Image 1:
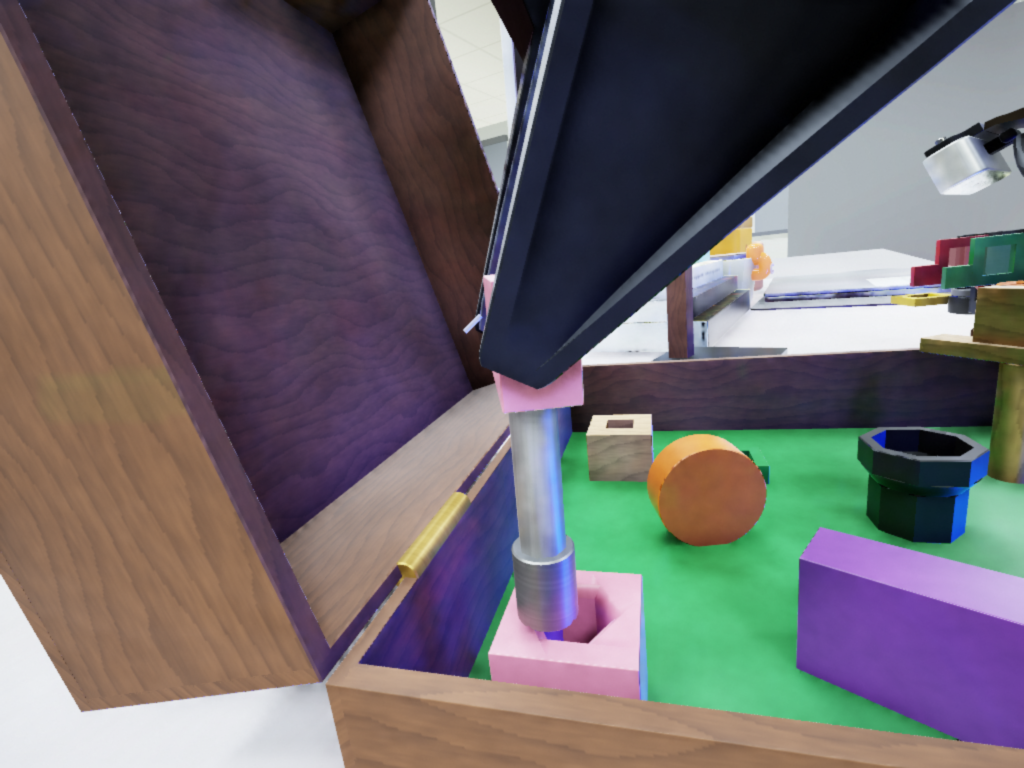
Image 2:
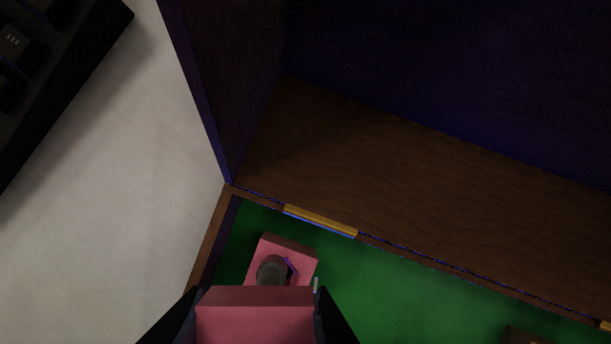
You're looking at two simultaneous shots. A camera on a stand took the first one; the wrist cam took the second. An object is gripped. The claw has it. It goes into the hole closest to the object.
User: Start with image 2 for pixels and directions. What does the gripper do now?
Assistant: Move the object 1.9 mm right and 4.8 mm toward the bottom of the picture. Then push it straight in.
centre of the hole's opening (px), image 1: (571, 609)
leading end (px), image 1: (547, 611)
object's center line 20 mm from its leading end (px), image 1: (540, 514)
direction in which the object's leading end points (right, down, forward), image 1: [0.08, 0.97, 0.24]
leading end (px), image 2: (273, 268)
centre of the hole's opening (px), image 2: (278, 278)
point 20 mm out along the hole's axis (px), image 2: (275, 292)
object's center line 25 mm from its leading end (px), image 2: (268, 285)
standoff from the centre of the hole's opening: 2.0 mm
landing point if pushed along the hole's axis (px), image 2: (274, 266)
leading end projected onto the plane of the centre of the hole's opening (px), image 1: (548, 620)

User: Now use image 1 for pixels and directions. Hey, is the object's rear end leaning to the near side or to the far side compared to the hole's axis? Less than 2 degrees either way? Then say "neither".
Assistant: neither
